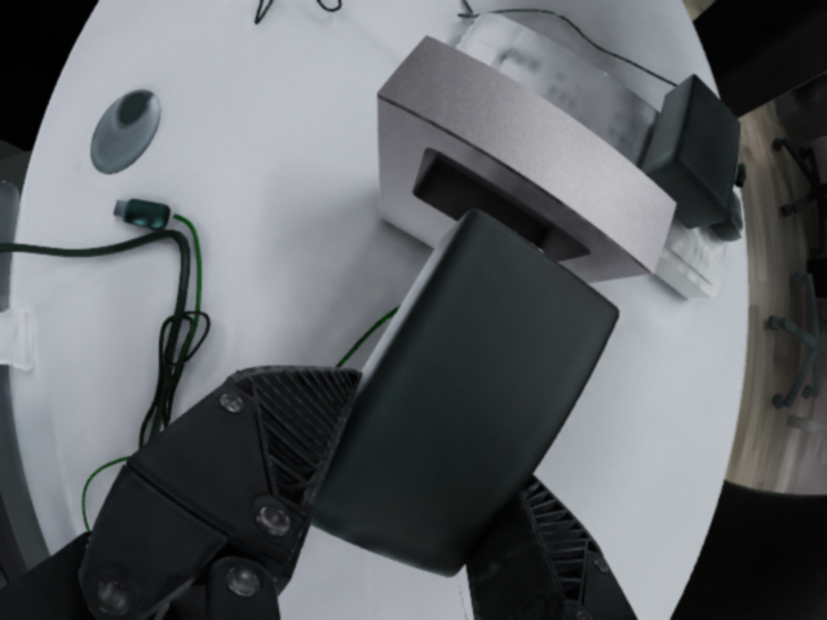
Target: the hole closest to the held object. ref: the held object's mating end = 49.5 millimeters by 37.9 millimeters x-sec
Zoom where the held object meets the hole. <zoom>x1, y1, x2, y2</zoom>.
<zoom>300, 50, 810, 560</zoom>
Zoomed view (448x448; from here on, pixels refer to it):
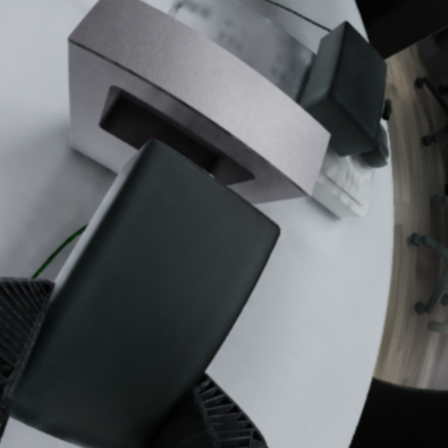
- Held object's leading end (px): (200,187)
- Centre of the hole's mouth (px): (168,146)
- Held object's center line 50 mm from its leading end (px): (123,321)
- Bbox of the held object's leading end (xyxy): [128, 132, 284, 224]
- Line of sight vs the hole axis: 69 degrees
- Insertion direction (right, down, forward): [0.50, -0.86, 0.05]
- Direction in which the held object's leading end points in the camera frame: [0.50, -0.86, 0.04]
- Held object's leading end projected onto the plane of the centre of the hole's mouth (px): (213,162)
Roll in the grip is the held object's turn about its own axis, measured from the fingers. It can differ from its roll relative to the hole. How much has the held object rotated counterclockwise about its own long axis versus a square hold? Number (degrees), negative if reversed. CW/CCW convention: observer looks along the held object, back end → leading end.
0
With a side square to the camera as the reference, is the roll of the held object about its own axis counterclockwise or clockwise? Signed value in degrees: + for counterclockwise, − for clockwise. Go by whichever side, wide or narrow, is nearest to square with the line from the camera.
-17
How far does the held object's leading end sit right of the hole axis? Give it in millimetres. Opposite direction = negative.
16.3
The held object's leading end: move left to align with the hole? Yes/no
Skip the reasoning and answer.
Yes
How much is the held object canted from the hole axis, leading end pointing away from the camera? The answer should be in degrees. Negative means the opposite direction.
-1
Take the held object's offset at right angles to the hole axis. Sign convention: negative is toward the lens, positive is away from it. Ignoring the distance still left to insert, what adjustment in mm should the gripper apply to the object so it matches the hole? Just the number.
7.8
